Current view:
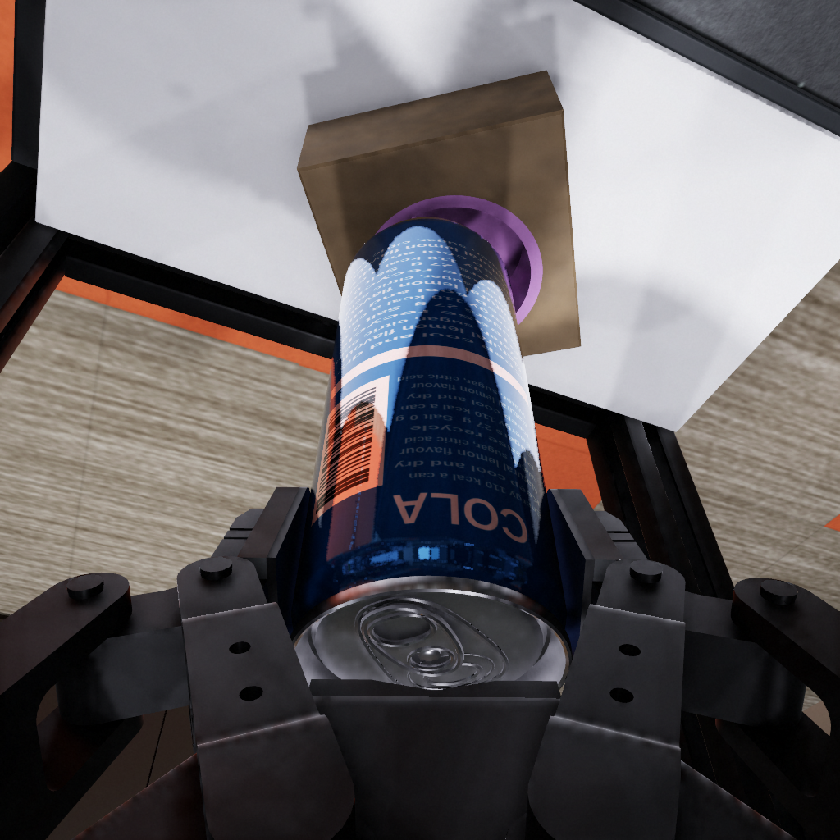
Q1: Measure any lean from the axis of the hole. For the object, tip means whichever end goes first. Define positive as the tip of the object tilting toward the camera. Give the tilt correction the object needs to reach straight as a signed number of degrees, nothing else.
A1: 2

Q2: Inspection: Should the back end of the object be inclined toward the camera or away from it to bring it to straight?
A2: The back end should be inclined 2° away from the camera.

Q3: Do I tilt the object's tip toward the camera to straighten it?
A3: Yes.

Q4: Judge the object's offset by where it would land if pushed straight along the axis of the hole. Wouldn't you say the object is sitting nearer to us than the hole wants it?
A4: Yes

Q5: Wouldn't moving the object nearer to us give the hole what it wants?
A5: No

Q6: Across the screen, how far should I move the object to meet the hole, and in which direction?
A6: 8.3 mm to the right

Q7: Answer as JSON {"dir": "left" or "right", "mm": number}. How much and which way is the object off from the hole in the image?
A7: {"dir": "left", "mm": 8.3}

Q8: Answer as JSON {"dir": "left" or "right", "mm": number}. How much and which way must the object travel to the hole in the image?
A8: {"dir": "right", "mm": 8.3}
